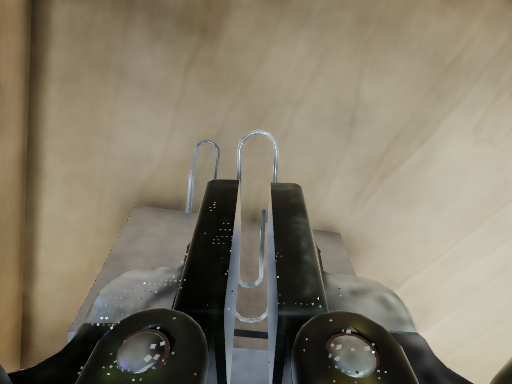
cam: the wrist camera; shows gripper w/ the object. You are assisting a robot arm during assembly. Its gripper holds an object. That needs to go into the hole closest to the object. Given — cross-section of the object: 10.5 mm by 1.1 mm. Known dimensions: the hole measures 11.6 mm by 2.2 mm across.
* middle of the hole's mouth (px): (248, 333)
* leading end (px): (250, 322)
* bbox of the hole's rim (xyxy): [227, 328, 269, 338]
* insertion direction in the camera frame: [-0.18, 0.85, 0.50]
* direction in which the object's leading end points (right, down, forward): [-0.03, 0.96, 0.28]
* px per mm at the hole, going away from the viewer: 3.1
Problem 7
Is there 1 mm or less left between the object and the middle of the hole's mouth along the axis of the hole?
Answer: no
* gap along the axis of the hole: 0.7 cm
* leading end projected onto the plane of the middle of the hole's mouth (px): (246, 340)
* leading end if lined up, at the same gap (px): (253, 316)
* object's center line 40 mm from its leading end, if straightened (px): (285, 190)
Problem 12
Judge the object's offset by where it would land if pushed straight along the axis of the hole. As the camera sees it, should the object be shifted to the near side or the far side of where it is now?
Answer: the far side
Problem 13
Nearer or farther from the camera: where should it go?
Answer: farther
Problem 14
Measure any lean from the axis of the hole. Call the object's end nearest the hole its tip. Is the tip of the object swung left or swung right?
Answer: It's swung right.
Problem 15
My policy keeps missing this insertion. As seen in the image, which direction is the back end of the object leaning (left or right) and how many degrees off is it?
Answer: Left, 11.0 degrees
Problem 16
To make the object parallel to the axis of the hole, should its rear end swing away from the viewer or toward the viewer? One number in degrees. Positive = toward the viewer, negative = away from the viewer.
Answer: 12.5
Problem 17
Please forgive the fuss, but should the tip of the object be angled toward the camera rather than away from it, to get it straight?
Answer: No
